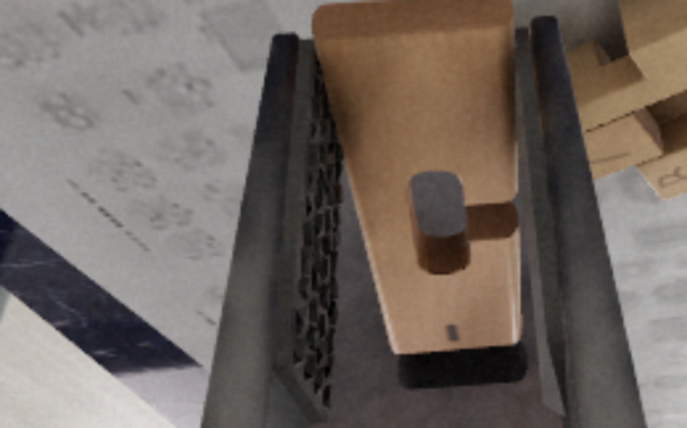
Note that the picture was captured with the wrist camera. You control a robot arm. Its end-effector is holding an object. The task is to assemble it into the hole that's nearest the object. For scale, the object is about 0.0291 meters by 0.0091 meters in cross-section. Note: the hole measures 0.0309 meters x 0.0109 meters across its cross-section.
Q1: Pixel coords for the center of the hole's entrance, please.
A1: (462, 363)

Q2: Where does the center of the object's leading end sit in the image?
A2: (455, 332)

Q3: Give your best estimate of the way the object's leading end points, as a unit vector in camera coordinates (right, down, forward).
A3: [0.03, 0.70, 0.72]

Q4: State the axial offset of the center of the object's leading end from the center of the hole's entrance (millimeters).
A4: 17.2 mm

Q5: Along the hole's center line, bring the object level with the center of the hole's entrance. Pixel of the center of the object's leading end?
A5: (462, 364)

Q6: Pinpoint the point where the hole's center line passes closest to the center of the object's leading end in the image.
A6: (456, 331)

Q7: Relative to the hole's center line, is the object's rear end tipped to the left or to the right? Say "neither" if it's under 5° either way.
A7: neither

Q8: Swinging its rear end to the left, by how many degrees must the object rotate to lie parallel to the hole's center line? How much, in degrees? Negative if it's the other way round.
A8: +2

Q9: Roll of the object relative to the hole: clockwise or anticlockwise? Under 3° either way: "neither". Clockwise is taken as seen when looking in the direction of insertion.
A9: neither

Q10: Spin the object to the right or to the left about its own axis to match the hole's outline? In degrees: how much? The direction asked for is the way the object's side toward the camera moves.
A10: left, 2°

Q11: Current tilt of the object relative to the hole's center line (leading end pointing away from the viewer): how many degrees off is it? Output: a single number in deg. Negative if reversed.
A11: -3

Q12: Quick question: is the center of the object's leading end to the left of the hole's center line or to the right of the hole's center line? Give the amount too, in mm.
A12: left, 0.2 mm
